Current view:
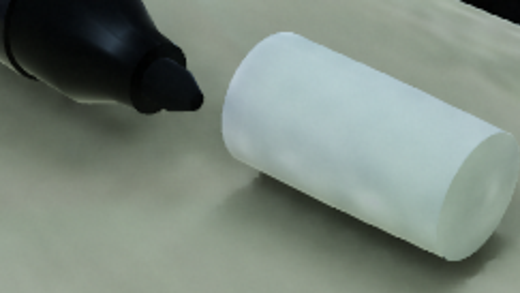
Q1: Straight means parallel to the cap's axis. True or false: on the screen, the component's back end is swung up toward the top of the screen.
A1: True

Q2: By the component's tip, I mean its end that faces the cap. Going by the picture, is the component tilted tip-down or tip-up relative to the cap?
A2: tip-down

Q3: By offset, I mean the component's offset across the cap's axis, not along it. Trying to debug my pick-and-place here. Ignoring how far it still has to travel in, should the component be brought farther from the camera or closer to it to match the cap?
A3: Farther

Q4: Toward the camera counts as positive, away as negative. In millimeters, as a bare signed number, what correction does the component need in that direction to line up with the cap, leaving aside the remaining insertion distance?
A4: -7

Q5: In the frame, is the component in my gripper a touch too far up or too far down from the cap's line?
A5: down

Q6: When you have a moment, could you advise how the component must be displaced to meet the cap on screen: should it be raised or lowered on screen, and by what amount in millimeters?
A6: Raised, 4 mm
